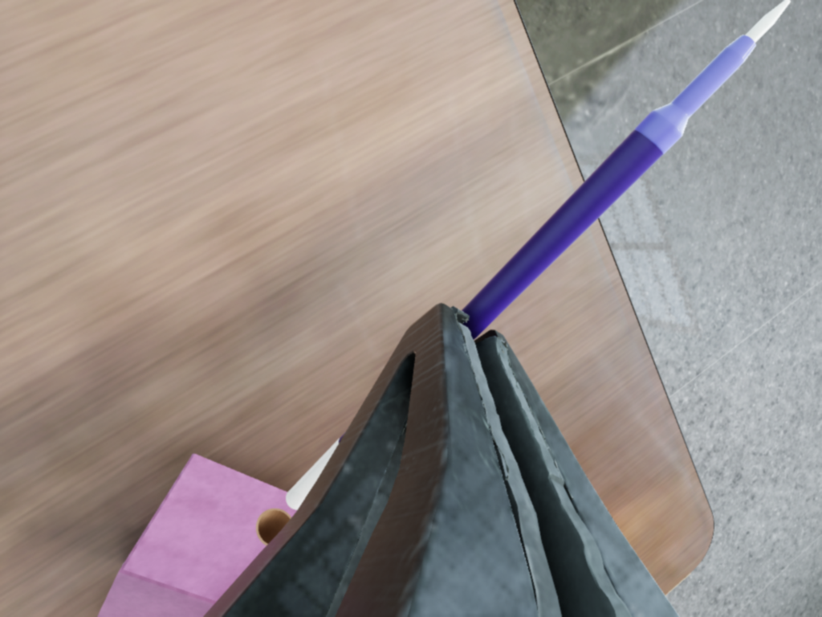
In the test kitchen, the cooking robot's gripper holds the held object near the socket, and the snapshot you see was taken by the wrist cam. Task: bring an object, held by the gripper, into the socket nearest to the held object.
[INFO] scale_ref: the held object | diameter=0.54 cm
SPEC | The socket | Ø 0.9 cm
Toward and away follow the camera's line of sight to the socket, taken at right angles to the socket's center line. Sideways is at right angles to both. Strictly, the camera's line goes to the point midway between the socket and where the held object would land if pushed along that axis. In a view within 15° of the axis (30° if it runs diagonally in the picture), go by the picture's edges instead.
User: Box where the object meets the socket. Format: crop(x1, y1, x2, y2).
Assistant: crop(210, 440, 340, 570)
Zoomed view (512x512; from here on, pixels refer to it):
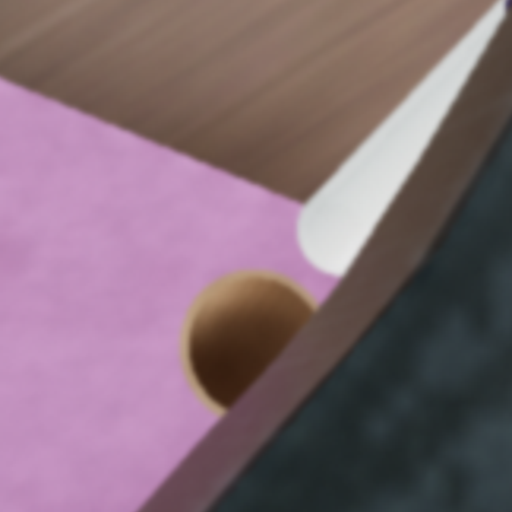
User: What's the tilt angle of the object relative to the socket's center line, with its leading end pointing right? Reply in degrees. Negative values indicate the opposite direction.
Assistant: -5
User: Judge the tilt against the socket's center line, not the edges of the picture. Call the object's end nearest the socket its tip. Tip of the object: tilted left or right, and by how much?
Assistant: Left by 5°
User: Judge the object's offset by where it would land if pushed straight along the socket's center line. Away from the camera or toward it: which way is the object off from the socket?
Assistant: away
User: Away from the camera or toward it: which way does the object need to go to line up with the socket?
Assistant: toward
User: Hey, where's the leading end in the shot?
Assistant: (336, 232)
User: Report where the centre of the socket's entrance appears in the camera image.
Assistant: (257, 345)
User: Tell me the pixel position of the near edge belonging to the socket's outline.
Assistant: (215, 402)
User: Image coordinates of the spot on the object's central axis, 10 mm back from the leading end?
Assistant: (411, 156)
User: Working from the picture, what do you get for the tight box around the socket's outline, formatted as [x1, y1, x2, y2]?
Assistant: [188, 277, 324, 417]
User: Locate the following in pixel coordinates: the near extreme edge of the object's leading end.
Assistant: (312, 264)
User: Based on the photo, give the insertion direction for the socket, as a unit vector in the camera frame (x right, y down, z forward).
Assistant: [-0.52, 0.73, 0.44]
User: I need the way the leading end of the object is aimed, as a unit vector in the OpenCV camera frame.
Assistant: [-0.59, 0.67, 0.45]
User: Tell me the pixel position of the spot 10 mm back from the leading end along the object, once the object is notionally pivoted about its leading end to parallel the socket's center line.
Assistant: (400, 146)
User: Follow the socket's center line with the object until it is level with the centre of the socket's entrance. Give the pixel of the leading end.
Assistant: (283, 303)
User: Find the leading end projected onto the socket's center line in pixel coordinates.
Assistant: (311, 274)
